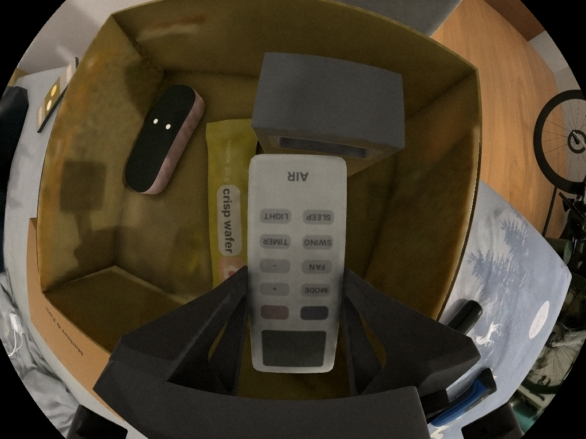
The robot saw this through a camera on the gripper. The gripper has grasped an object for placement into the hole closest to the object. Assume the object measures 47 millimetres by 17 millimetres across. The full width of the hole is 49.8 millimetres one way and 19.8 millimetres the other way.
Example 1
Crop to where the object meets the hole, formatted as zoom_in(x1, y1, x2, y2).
zoom_in(100, 79, 460, 439)
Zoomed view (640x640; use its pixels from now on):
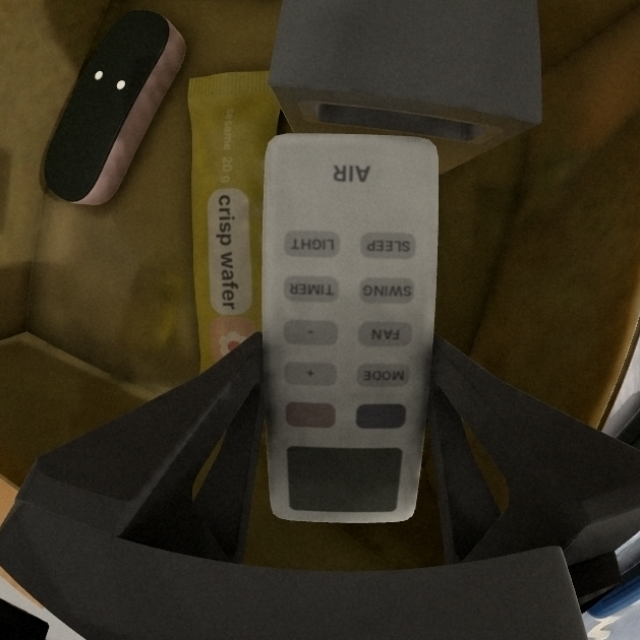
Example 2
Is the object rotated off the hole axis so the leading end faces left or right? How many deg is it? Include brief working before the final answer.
Leading end at (352, 139)
50 mm back along its center line: (348, 315)
If it were straight, that would be at (333, 313)
The difference has a component of 15.3 px right
At about 3.52 px/mm, that's 15.3 / 3.52 = 4.3 mm
Its back end leans asin(4.3 / 50) = 5° that way, so its leading end points left
Answer: 5° left
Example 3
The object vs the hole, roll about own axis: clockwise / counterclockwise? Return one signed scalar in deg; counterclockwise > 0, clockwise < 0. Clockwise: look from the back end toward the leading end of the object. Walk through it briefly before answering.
Across its leading end, its midline runs from (276, 138) to (427, 142)
Matched to the hole, that would run from (276, 138) to (427, 142)
So it's rolled about 0°
Answer: 0
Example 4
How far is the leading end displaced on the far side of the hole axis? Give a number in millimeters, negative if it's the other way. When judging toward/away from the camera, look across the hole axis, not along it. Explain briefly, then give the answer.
Leading end at (352, 139), hole at (399, 122)
Gap along the axis ≈ 7.6 mm
Pushed straight in, it lands at (355, 113)
Its miss has a component of 3.9 px to the near side
Scale that way ≈ 0.96 px/mm
Offset = 3.9 / 0.96 = 4.1 mm
Answer: -4.1
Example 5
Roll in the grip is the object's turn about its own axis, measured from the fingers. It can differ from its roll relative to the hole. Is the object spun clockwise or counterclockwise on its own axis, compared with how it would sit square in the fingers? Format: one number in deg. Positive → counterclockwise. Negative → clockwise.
1
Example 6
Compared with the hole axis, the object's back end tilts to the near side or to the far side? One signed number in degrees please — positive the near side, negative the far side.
1
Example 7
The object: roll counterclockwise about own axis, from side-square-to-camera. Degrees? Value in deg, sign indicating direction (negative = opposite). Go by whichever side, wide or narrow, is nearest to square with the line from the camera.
-1
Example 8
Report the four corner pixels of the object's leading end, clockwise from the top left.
(271, 131), (433, 135), (422, 148), (280, 145)
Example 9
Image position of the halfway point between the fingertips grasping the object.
(347, 351)
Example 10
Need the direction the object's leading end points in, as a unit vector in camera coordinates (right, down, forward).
[0.02, -1.00, -0.04]
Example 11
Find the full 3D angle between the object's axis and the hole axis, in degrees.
5
